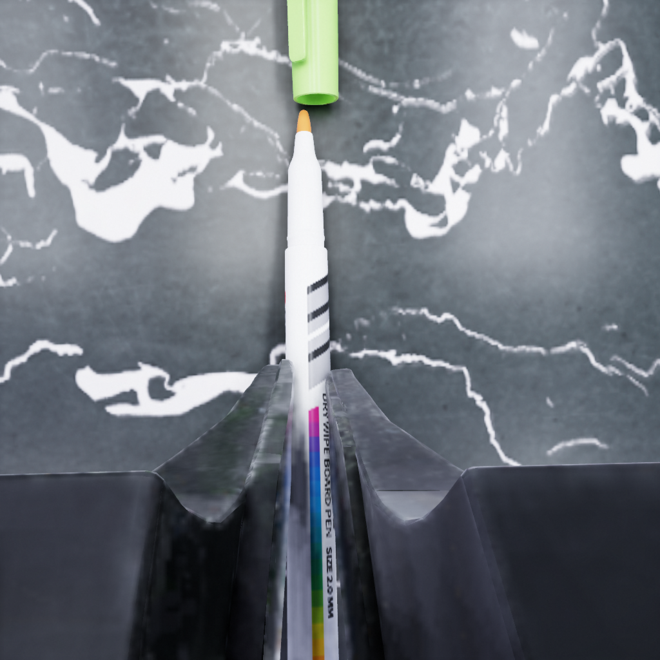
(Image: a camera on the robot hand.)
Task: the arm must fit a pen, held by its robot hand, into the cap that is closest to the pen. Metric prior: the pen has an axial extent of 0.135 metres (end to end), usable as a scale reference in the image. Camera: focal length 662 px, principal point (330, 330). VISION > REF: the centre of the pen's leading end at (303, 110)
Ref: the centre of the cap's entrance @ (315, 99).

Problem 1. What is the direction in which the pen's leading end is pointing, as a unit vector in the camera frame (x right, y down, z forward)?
[-0.02, -0.98, 0.20]
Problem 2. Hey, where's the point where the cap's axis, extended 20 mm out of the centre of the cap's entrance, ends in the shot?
(318, 183)
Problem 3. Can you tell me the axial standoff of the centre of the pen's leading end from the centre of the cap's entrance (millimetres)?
1.8 mm
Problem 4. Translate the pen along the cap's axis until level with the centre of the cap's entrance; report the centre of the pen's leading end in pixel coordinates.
(303, 103)
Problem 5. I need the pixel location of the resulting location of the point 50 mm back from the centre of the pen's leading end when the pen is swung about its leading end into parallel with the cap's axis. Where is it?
(309, 315)
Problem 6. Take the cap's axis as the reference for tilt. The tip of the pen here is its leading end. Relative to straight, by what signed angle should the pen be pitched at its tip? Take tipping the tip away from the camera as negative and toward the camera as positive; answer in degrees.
+16°
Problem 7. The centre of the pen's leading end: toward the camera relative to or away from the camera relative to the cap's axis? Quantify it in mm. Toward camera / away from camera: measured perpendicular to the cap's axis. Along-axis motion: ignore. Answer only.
away, 3.1 mm
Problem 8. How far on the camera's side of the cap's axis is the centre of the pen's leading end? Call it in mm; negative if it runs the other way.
-3.1
